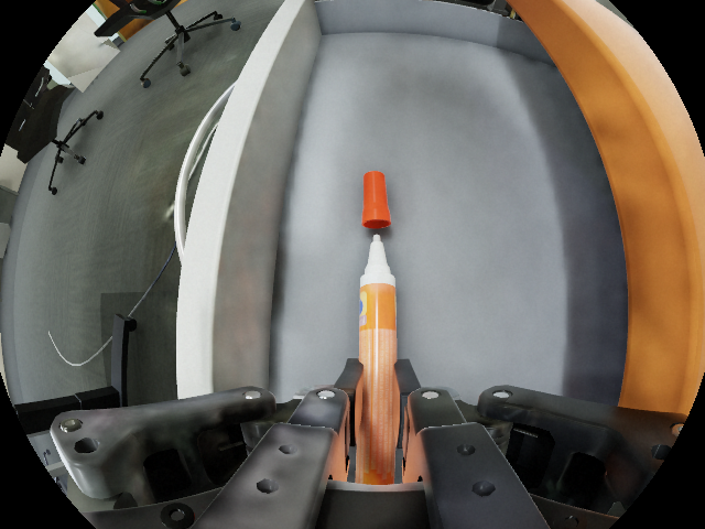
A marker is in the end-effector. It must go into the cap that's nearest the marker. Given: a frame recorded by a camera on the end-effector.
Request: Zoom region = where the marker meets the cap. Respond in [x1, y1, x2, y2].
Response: [320, 180, 440, 300]
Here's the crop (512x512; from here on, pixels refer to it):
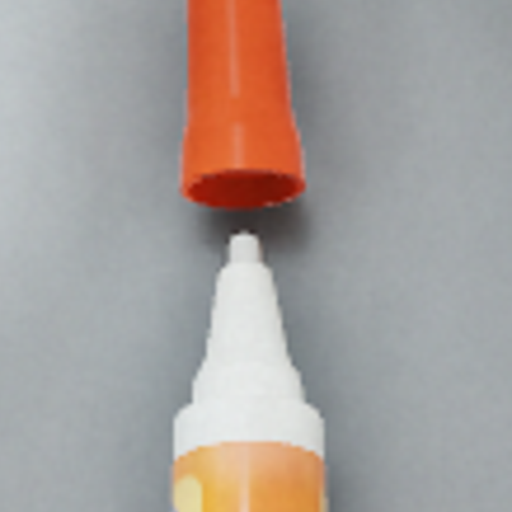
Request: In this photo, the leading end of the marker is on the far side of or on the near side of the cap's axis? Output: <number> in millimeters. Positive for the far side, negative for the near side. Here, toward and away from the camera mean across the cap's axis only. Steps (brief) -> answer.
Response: Leading end at (244, 237), cap at (243, 190)
Gap along the axis ≈ 4.4 mm
Pushed straight in, it lands at (243, 202)
Its miss has a component of 12.0 px to the far side
Scale that way ≈ 2.7 px/mm
Offset = 12.0 / 2.7 = 4.4 mm
=> 4.4
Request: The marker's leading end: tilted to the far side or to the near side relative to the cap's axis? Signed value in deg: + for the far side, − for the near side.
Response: 16
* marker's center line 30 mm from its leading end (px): (248, 479)
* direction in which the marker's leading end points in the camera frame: [0.03, -0.90, 0.44]
